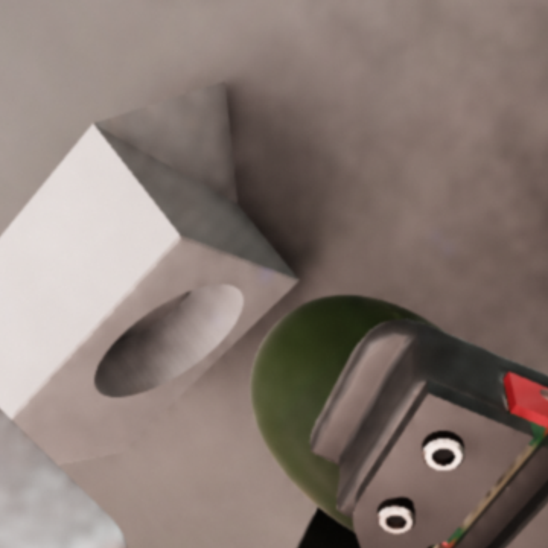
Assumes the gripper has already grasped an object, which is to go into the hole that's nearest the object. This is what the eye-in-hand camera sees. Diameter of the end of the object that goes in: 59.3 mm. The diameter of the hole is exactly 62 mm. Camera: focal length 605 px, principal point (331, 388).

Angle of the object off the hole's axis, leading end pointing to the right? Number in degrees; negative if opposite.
-12
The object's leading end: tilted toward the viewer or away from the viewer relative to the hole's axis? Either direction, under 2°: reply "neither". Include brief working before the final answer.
Leading end at (273, 331)
20 mm back along its center line: (322, 371)
If it were straight, that would be at (311, 380)
The difference has a component of 0.3 px away from the viewer
At about 0.76 px/mm, that's 0.3 / 0.76 = 0.4 mm
Its tail end leans asin(0.4 / 20) = 1° that way, so its leading end points toward the viewer
So: neither
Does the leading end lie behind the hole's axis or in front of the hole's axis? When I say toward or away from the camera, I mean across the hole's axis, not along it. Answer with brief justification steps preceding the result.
Leading end at (273, 331), hole at (173, 343)
Gap along the axis ≈ 28.8 mm
Pushed straight in, it lands at (220, 264)
Its miss has a component of 35.6 px toward the viewer
Scale that way ≈ 1.24 px/mm
Offset = 35.6 / 1.24 = 28.7 mm
So: In front
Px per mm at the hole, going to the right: 2.8
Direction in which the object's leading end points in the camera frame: [-0.77, -0.62, 0.15]
